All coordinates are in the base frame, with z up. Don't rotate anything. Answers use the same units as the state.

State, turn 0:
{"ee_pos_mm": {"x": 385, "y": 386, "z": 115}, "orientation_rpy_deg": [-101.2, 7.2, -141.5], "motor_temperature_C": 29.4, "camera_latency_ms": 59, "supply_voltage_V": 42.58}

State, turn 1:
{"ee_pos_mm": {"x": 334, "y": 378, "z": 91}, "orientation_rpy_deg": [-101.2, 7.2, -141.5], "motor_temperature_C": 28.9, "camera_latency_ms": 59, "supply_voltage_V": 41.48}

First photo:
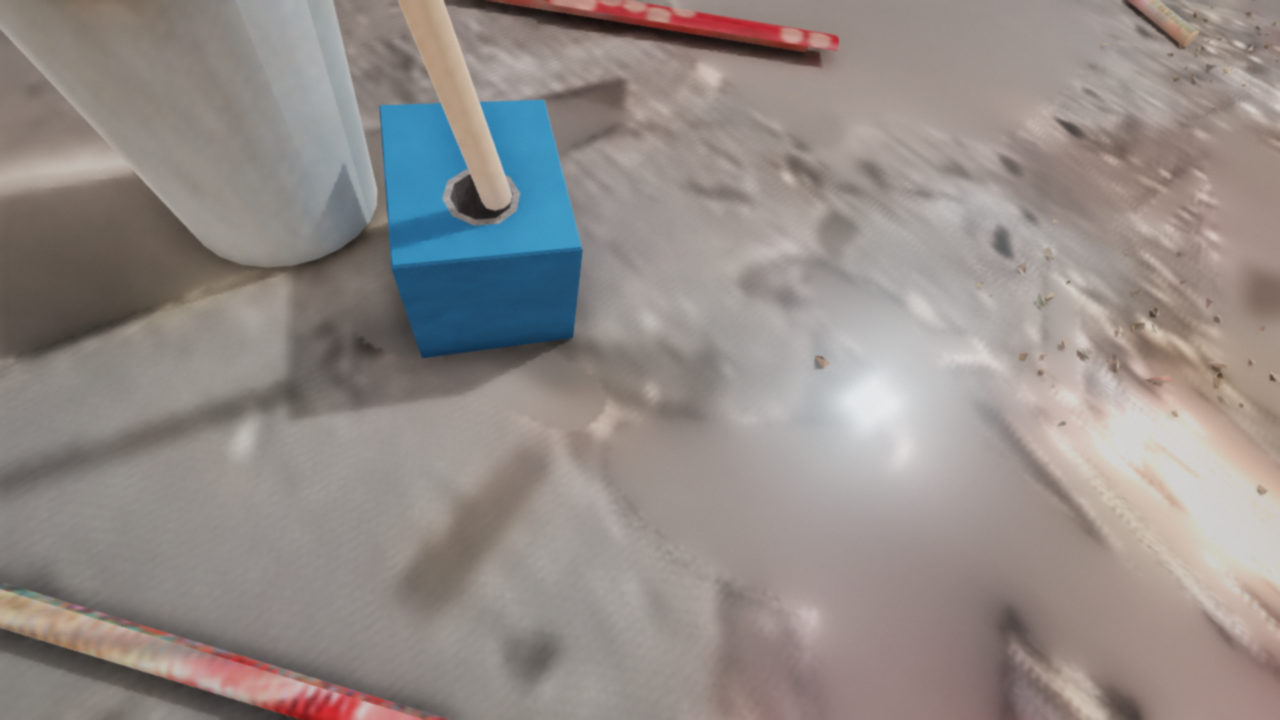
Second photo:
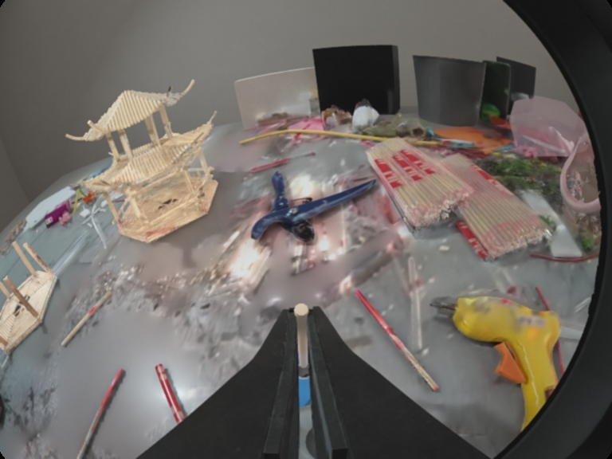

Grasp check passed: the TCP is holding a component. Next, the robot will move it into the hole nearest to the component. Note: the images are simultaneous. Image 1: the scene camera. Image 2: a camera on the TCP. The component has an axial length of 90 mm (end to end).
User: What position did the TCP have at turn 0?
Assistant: {"x": 385, "y": 386, "z": 115}
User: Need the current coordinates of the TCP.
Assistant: {"x": 334, "y": 378, "z": 91}
